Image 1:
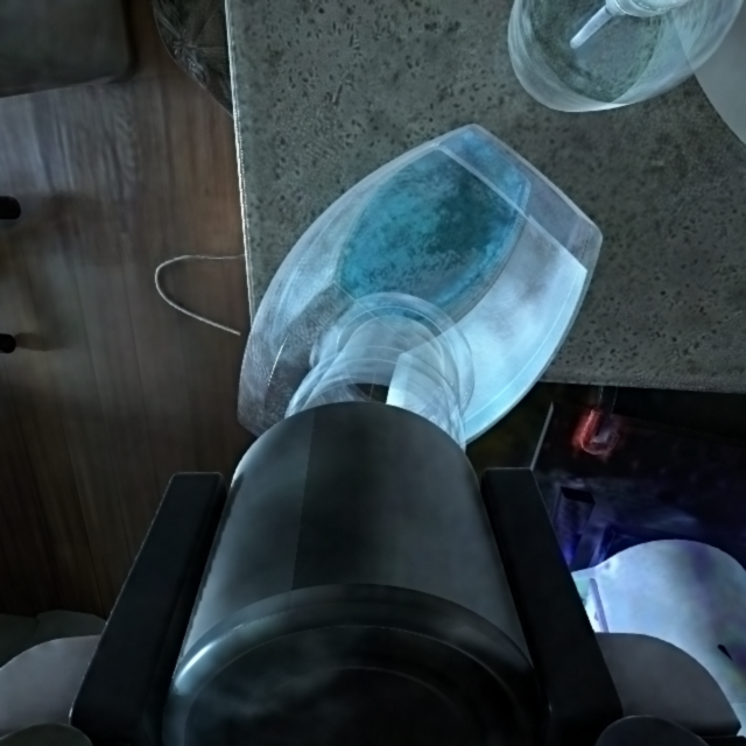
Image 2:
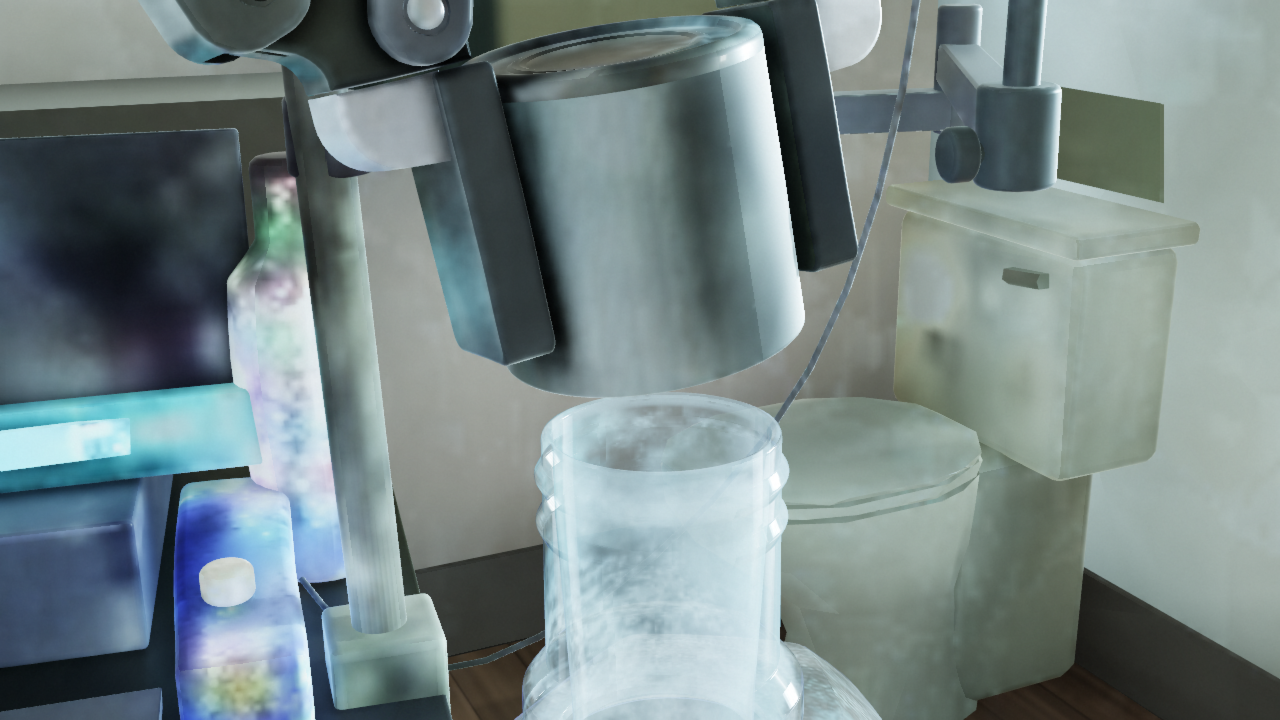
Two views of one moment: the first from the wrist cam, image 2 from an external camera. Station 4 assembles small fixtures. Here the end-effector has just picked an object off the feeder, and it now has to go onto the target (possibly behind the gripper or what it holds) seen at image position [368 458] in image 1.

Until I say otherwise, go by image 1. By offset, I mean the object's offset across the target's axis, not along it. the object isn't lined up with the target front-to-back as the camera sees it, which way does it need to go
forward, toward the camera
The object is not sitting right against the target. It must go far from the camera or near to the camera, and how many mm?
Near to the camera, by 2.7 mm.
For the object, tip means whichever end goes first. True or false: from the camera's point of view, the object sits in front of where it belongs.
False
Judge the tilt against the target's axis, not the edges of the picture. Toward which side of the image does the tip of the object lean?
Left
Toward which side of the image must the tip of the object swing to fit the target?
Right
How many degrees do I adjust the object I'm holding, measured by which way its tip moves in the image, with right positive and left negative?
9°
